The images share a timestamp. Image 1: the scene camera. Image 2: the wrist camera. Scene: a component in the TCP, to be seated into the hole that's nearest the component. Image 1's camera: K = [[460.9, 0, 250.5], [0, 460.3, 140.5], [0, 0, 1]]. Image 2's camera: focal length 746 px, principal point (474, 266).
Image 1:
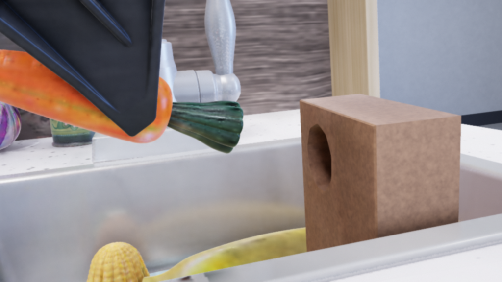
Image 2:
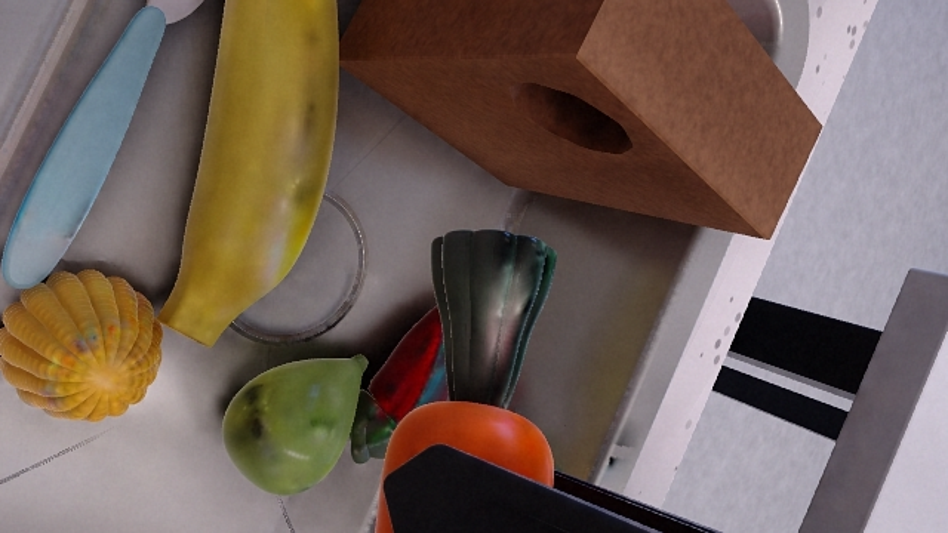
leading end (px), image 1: (234, 128)
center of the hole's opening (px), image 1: (318, 157)
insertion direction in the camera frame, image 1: [0.97, -0.11, 0.20]
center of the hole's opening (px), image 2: (569, 120)
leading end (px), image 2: (495, 243)
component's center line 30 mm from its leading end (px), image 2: (472, 404)
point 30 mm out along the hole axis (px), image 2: (507, 242)
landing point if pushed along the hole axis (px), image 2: (575, 85)
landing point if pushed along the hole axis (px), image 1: (306, 120)
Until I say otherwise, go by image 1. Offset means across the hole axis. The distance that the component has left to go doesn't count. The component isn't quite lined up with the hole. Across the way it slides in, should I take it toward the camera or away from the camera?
toward
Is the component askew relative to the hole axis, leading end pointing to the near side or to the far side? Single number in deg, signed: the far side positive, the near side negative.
12
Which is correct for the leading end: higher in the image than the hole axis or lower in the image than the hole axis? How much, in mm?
higher, 16.9 mm
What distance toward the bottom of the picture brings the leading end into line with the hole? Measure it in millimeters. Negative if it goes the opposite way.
16.9
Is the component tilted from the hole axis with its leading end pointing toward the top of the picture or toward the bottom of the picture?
down
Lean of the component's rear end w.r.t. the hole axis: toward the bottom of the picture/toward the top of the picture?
up
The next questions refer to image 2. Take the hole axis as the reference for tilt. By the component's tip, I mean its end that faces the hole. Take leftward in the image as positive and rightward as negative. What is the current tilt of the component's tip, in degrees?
18°
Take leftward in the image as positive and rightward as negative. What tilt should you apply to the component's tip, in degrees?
-18°
